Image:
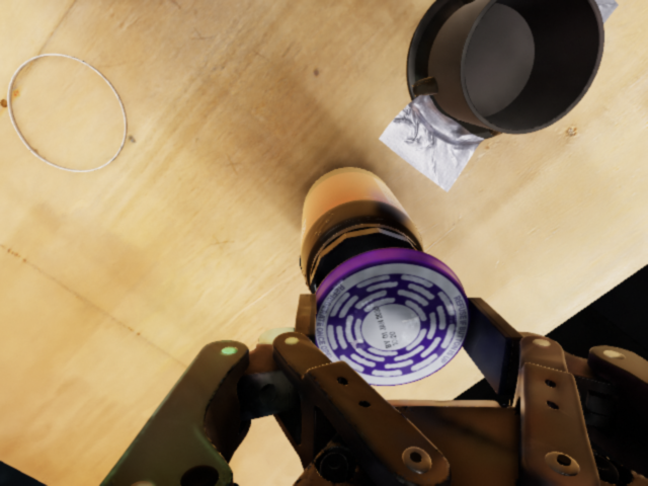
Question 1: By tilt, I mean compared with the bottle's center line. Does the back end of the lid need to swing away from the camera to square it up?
No
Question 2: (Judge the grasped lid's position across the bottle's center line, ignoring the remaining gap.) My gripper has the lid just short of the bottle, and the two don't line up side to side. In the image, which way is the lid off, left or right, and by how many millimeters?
Right, 3.5 mm
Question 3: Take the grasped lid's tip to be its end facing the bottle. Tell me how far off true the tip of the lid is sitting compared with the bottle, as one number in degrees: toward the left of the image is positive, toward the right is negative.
-3.0°
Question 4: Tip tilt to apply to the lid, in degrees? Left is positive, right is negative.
+3.0°
